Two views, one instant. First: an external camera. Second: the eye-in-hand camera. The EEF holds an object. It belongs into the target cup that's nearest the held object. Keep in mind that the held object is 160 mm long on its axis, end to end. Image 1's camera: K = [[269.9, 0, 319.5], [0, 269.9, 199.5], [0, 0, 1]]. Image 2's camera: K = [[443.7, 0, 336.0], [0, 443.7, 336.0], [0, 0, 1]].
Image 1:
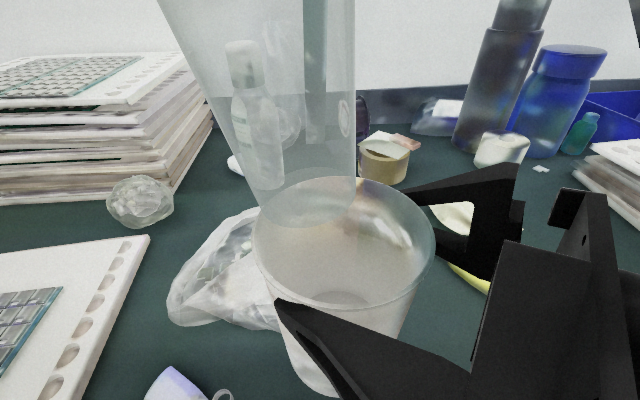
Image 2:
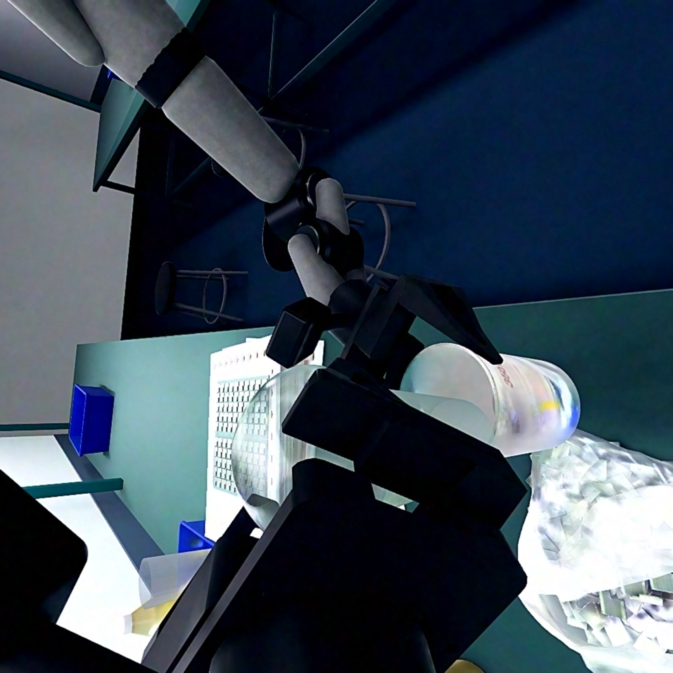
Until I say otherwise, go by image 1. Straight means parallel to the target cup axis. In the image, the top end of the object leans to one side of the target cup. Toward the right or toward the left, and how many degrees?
Toward the left, 7.2°
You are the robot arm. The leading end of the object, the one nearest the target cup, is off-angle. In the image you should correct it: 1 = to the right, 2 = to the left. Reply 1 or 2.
2
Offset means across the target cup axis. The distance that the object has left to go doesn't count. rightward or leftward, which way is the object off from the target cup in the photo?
leftward
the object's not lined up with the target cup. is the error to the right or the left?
to the left
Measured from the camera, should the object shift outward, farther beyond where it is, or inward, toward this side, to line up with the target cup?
Inward
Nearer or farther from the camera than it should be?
farther
